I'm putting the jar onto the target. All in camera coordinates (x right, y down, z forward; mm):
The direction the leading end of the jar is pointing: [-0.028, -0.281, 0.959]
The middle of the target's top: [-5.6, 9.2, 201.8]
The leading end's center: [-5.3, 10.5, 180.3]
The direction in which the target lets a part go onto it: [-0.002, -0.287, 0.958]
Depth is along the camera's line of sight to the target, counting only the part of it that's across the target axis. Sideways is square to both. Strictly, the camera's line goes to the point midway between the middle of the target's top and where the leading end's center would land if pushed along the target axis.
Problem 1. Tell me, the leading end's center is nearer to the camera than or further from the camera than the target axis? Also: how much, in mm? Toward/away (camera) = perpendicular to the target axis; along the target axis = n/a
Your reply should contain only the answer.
5 mm nearer
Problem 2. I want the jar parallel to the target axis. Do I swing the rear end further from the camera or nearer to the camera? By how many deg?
0.5° further
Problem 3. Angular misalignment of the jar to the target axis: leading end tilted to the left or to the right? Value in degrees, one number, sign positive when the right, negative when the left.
-1.5
